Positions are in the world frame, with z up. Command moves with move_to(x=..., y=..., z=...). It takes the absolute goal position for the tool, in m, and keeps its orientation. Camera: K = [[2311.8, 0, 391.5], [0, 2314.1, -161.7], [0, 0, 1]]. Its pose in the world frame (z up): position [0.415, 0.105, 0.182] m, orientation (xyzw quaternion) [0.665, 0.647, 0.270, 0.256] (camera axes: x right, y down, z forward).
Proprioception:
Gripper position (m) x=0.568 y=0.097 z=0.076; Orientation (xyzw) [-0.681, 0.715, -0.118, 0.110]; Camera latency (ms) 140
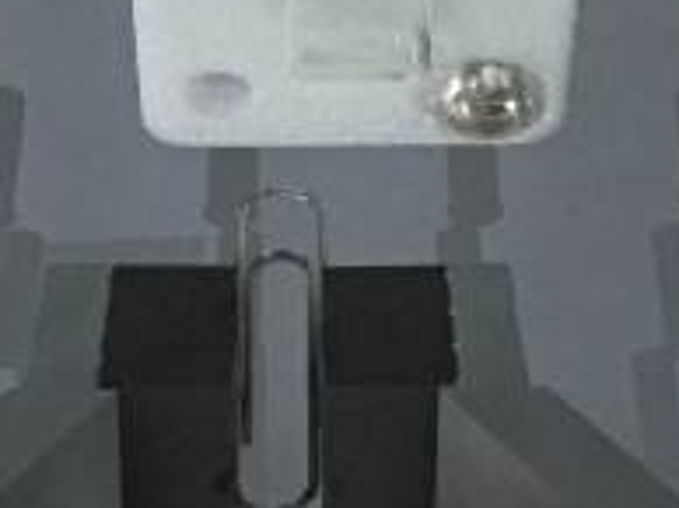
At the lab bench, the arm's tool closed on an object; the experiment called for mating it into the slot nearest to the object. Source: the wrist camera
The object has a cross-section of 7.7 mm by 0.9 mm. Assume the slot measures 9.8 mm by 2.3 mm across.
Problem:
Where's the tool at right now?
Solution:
x=0.568 y=0.097 z=0.076
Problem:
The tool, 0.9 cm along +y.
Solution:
move_to(x=0.568, y=0.106, z=0.076)
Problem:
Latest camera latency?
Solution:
140 ms
